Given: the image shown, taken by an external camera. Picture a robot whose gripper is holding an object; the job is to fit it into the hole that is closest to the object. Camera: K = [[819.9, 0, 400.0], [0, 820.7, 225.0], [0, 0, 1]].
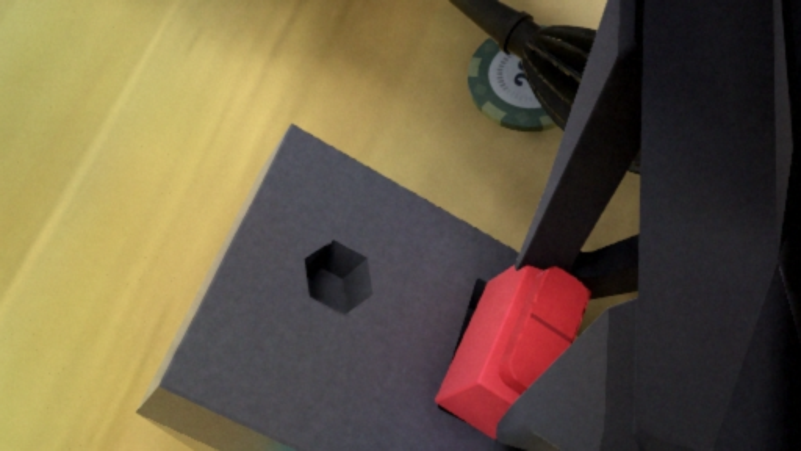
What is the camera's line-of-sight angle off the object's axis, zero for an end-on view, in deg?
32°
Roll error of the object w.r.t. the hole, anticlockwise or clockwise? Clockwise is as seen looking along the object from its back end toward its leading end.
clockwise
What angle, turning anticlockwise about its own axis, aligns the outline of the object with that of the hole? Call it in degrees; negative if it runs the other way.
+6
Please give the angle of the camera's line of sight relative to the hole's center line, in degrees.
35°
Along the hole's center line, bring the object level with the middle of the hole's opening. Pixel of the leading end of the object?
[487, 359]
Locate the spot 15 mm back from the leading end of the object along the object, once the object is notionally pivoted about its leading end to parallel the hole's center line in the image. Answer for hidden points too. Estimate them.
[530, 339]
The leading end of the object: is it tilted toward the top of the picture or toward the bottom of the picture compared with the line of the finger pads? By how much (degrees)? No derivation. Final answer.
0°
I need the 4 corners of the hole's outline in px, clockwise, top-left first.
[477, 277], [536, 309], [502, 440], [437, 407]
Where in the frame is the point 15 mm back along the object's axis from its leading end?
[527, 339]
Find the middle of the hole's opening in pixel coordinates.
[489, 355]
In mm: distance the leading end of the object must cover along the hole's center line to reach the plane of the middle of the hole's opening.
2.0 mm
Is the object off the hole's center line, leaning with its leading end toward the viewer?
no
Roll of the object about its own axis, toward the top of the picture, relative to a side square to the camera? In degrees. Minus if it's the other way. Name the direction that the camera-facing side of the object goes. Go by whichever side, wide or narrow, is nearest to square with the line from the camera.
-36
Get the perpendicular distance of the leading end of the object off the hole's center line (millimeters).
1.1 mm
